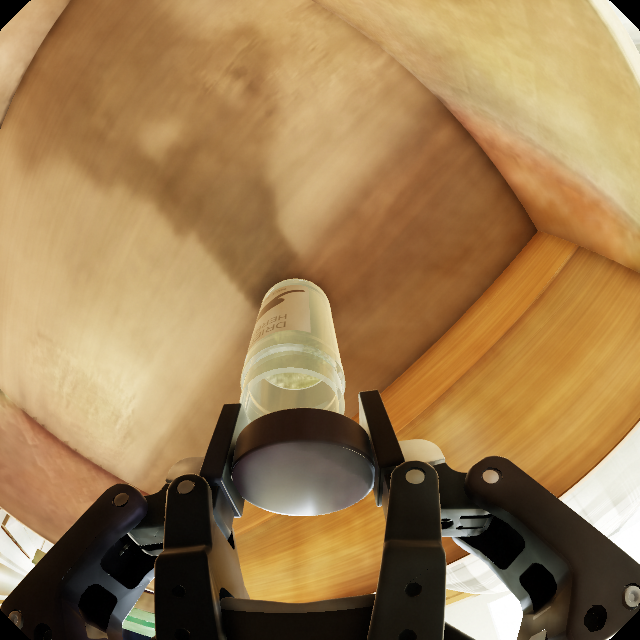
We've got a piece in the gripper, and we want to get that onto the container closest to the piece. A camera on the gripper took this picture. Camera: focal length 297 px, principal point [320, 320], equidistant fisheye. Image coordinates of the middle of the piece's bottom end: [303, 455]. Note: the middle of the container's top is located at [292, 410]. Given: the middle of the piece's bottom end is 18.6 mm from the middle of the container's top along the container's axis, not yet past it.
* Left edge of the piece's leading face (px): [236, 453]
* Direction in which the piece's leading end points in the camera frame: [-0.06, -0.45, 0.89]
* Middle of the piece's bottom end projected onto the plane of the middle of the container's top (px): [302, 415]
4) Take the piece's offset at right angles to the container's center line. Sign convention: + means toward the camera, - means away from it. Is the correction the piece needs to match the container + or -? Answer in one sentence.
The correction is +.
